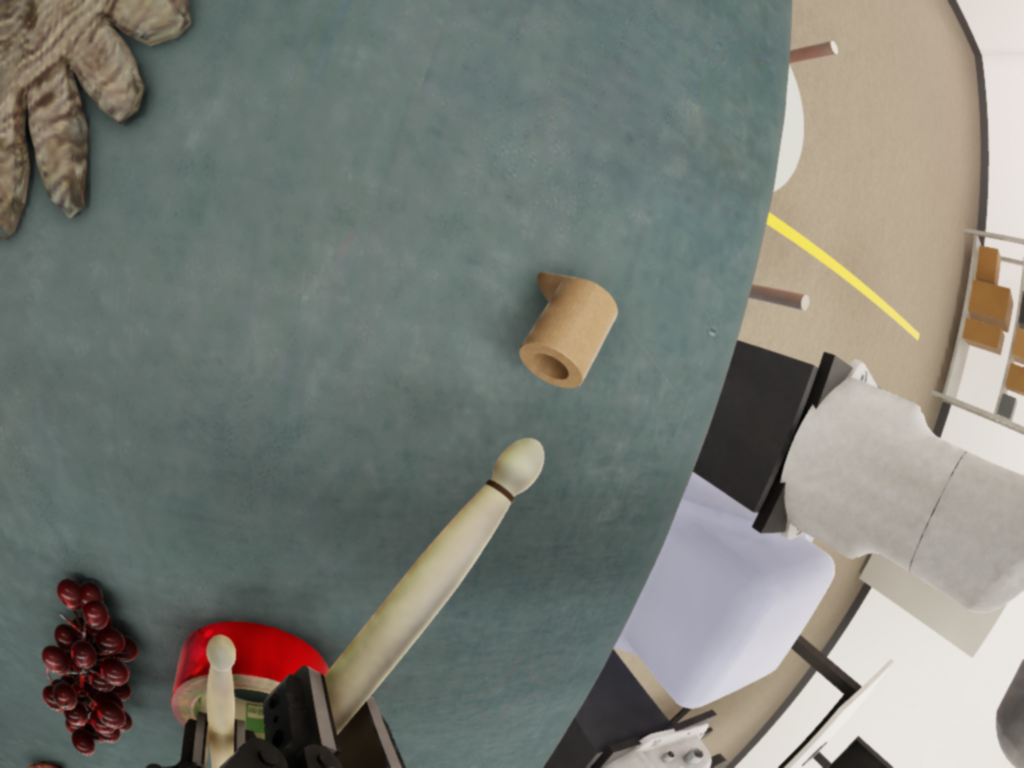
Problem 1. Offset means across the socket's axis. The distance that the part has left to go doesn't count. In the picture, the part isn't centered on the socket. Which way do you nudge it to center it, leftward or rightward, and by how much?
Leftward, 10 mm

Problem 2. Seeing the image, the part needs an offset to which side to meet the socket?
The left

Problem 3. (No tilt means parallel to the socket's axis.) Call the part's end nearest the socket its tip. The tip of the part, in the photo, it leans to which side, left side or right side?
right

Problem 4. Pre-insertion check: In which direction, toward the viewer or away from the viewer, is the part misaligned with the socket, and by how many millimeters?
Toward the viewer, 10 mm

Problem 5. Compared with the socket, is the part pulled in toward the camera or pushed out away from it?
Pulled in

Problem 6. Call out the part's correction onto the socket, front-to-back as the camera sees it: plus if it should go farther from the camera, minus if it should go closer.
+10 mm

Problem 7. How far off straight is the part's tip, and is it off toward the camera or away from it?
2°, toward the camera

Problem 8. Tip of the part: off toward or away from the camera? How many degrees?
Toward, 2°

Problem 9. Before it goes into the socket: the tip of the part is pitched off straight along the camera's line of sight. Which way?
Toward the lens
